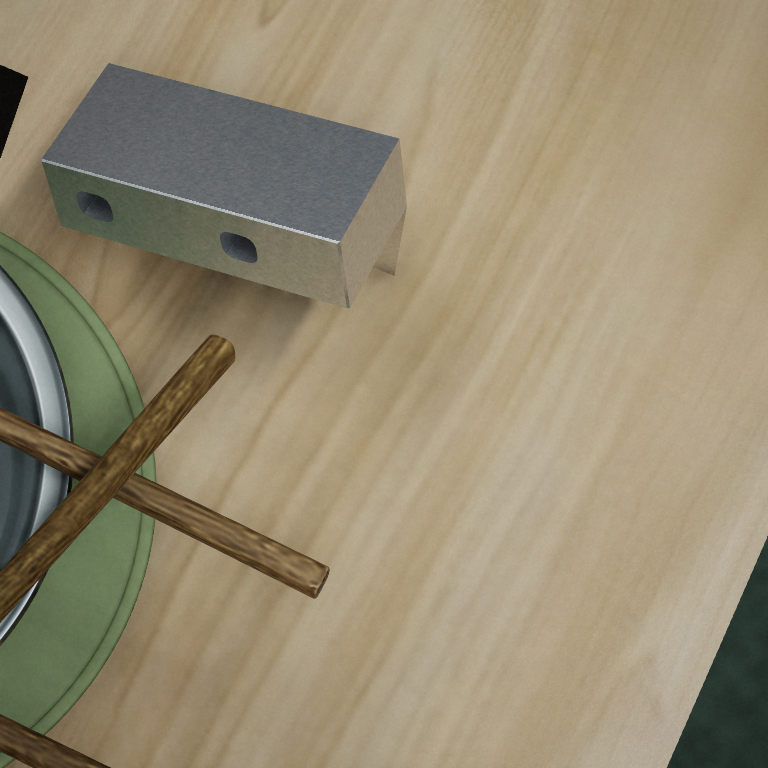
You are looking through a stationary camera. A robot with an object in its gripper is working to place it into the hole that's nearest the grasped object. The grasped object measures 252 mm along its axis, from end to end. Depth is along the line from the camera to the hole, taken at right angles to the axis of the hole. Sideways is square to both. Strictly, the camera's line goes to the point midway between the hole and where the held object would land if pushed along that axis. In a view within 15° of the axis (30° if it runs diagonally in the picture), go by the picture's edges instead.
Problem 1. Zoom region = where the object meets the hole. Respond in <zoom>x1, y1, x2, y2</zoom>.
<zoom>70, 140, 410, 480</zoom>
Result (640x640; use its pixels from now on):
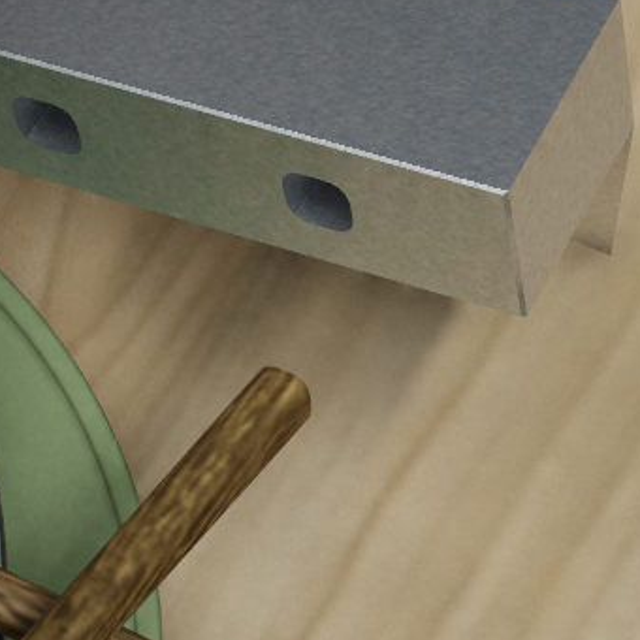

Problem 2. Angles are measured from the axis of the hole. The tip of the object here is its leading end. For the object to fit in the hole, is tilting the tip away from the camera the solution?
No

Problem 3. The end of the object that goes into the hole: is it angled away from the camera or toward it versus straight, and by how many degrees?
Away from the camera, 3°

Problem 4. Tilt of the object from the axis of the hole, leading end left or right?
Right

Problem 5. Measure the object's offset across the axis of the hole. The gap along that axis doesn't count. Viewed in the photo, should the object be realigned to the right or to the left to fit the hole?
Left

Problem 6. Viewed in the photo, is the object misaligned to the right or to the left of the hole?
Right
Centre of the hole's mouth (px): (317, 202)
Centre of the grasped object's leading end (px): (288, 389)
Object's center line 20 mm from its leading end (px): (192, 496)
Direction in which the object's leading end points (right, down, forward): [0.51, -0.63, 0.58]
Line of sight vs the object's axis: 57°
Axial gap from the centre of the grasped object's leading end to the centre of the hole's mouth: 25.9 mm
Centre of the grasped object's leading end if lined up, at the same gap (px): (223, 357)
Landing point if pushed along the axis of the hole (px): (381, 233)
